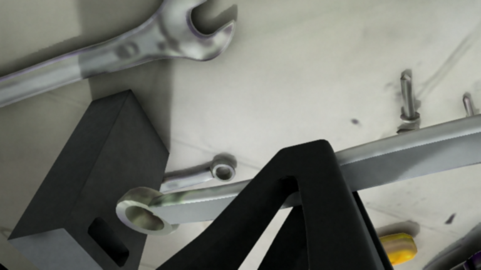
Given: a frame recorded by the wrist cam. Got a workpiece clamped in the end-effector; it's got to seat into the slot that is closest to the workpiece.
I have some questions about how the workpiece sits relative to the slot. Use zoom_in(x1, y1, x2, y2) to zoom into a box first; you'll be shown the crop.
zoom_in(20, 40, 250, 270)
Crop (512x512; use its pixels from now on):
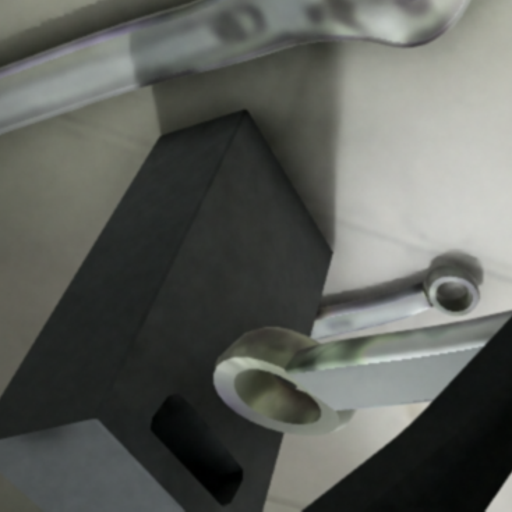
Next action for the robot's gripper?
Tilt the workpiece's rear end 16 deg away from the camera, pivoting on its leading end. Shift the workpiece 8.1 mm down in the image and 2.3 mm toward the camera. Then slide it straight in.
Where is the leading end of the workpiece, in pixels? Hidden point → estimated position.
x=238, y=391
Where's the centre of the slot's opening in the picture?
x=200, y=449
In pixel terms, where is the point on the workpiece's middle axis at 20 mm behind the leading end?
x=326, y=372
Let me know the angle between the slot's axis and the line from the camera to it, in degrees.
56 deg
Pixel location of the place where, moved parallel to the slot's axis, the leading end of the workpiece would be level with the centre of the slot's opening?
x=201, y=400
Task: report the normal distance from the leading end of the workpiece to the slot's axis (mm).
8.4 mm
